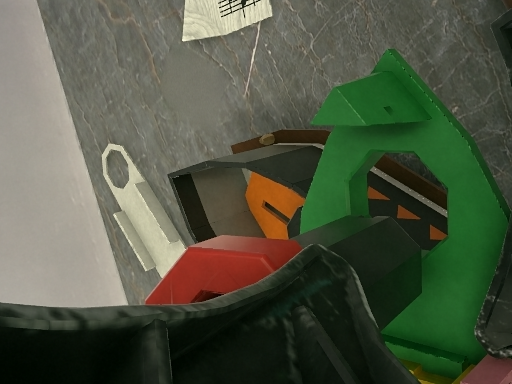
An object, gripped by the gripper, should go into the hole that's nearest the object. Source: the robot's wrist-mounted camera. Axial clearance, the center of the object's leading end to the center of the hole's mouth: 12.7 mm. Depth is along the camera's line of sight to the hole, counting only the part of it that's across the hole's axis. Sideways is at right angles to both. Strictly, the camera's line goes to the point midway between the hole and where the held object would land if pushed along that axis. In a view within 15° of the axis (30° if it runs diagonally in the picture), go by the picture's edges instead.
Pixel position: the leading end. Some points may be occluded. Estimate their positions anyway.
[373, 264]

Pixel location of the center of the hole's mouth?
[394, 207]

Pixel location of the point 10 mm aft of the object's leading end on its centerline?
[364, 270]

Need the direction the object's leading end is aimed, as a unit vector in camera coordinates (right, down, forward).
[0.52, -0.13, 0.85]

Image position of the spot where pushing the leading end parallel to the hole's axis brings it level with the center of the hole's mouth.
[390, 255]

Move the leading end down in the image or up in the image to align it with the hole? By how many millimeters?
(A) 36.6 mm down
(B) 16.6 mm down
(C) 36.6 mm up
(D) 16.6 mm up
D

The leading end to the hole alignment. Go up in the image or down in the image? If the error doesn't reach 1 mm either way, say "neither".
up

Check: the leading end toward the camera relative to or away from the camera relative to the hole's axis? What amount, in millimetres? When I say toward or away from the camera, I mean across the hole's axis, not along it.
12.9 mm away

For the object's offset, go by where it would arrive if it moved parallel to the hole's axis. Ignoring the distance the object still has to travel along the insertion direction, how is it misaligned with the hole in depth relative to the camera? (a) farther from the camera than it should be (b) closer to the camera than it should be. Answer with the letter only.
a

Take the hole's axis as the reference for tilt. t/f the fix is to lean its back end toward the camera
false

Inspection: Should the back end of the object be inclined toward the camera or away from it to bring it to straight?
The back end should be inclined 12.9° away from the camera.
